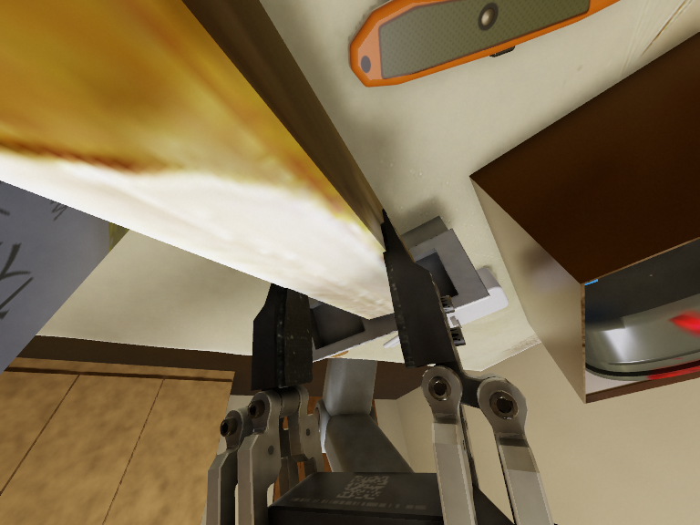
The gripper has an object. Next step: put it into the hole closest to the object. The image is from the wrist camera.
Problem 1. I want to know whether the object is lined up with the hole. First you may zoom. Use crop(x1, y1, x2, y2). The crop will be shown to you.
crop(190, 60, 500, 370)
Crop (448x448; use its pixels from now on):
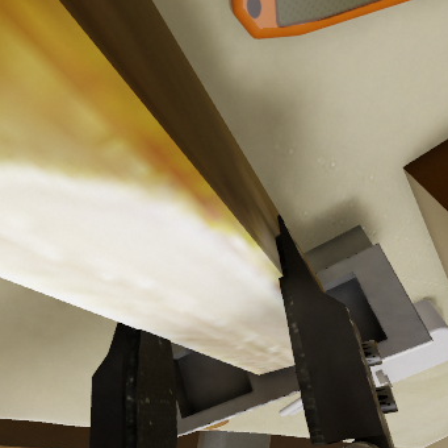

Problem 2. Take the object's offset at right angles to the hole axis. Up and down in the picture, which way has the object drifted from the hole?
Down

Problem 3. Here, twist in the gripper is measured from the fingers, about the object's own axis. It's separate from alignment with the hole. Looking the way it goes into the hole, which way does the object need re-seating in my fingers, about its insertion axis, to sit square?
Clockwise

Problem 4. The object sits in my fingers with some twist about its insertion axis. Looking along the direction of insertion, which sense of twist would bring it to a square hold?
Clockwise

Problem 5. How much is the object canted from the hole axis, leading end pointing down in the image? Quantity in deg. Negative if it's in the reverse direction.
8.0

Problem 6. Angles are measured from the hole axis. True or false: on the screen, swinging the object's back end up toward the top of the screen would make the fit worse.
True

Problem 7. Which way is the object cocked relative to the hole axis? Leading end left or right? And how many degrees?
right, 0.9°

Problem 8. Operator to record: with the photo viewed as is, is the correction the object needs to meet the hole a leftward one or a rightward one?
Rightward

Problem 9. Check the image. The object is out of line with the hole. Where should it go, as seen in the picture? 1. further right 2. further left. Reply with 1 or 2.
1

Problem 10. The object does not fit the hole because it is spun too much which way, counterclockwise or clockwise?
clockwise
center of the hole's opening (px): (324, 323)
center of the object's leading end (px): (291, 331)
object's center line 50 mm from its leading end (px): (256, 301)
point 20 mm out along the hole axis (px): (316, 317)

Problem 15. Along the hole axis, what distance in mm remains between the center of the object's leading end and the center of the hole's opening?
Can't tell exactly from nearly end-on: probably 0 to 18 mm. A look from the side would help.
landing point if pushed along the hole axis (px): (293, 332)
